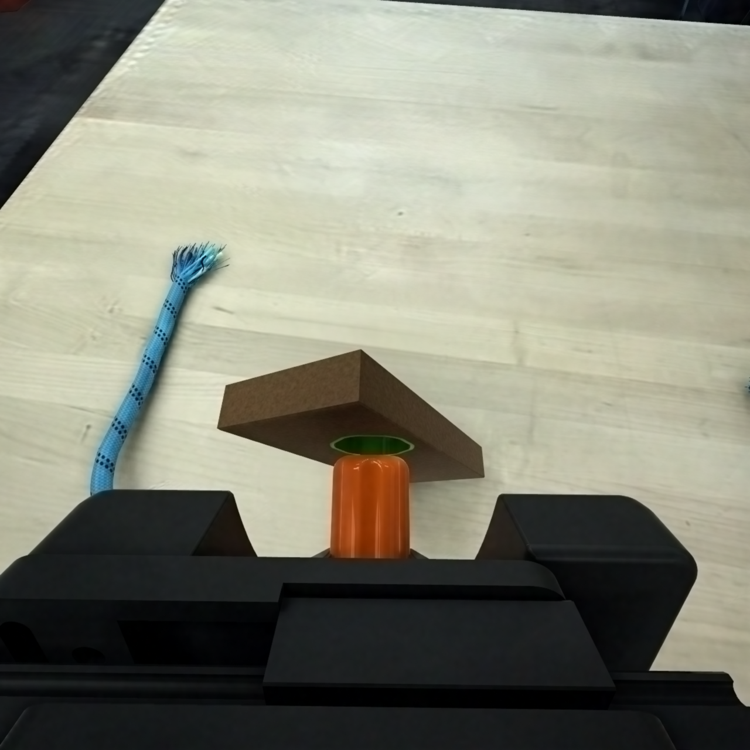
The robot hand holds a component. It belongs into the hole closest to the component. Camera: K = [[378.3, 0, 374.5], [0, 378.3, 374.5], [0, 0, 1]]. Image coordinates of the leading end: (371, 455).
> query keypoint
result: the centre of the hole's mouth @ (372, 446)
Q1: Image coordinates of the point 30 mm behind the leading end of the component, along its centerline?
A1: (370, 538)

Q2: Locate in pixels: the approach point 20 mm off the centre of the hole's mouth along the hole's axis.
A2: (371, 492)

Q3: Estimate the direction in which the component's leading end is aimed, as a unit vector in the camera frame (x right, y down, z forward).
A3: [0.01, -0.97, 0.25]

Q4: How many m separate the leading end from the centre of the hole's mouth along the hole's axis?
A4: 0.0089 m

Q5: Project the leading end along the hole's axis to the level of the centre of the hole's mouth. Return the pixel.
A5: (371, 433)

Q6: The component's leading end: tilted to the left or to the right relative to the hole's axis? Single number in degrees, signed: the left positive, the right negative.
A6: 1

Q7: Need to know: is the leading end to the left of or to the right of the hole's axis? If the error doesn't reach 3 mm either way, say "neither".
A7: neither

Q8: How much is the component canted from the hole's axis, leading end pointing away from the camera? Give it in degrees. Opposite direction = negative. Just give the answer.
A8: -11

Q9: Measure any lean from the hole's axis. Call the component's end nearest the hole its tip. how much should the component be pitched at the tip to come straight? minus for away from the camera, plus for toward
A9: -11°

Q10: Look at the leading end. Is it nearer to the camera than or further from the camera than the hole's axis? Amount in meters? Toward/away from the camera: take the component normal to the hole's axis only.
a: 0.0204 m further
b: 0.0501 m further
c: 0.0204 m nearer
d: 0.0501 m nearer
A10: c

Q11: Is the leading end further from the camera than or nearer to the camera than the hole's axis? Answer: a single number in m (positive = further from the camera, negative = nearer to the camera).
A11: -0.0204
